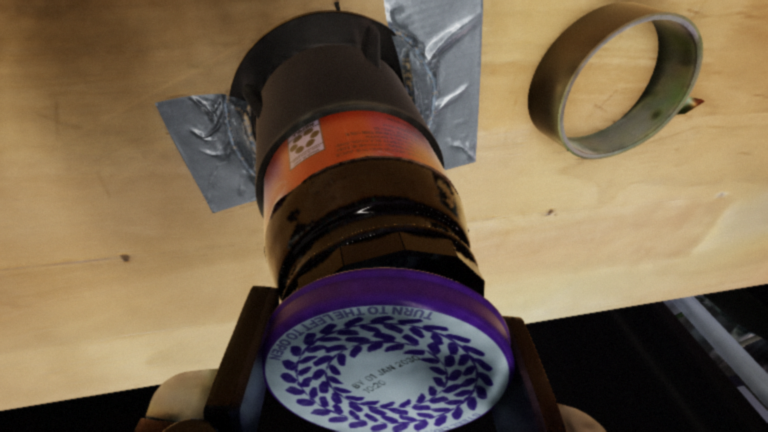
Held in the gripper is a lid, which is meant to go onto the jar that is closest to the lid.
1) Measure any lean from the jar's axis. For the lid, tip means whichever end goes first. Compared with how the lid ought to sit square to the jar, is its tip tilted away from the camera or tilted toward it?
Away from the camera

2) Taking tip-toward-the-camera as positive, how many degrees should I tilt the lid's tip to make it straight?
5 degrees

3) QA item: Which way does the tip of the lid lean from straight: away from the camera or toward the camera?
The tip leans 5° away from the camera.

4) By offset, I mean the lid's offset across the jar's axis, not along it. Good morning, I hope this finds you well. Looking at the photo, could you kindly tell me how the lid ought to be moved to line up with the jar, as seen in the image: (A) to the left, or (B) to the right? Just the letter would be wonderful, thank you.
B

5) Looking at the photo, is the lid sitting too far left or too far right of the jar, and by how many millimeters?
Too far left, 2.7 mm

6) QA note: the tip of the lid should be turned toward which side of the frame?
Left

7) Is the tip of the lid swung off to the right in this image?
Yes.

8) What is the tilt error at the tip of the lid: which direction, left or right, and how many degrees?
Right, 13°
